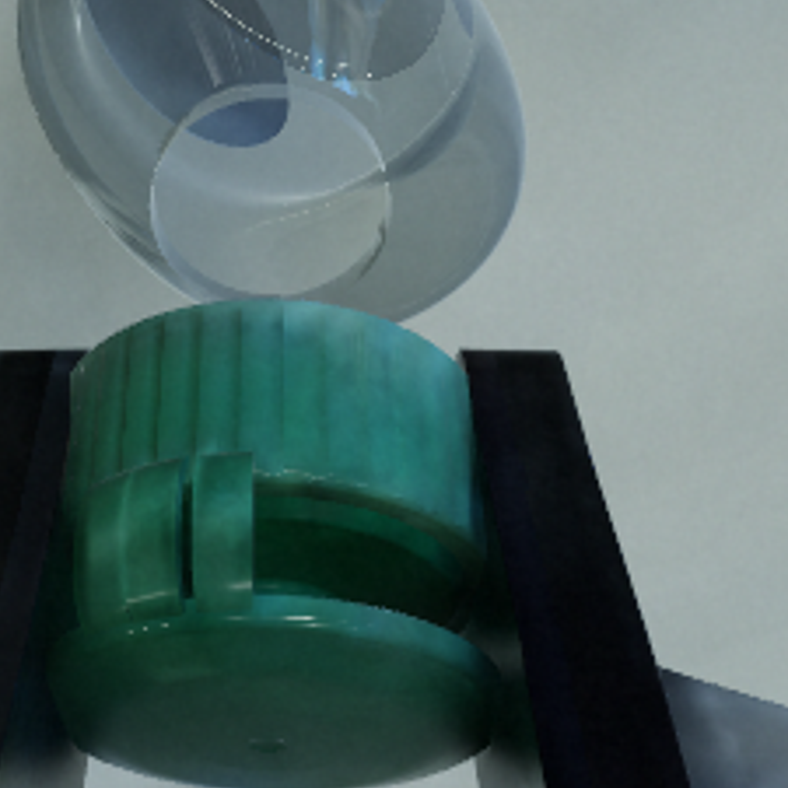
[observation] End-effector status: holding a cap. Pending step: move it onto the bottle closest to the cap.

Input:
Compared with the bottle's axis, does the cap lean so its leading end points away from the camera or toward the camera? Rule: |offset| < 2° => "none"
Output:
toward
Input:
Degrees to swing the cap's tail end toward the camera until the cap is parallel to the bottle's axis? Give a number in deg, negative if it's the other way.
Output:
24
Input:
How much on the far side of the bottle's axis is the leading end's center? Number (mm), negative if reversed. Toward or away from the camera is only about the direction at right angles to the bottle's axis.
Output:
0.1
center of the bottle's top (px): (269, 192)
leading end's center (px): (267, 420)
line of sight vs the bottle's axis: 25°
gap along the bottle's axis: 38.8 mm
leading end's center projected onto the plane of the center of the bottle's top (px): (271, 192)
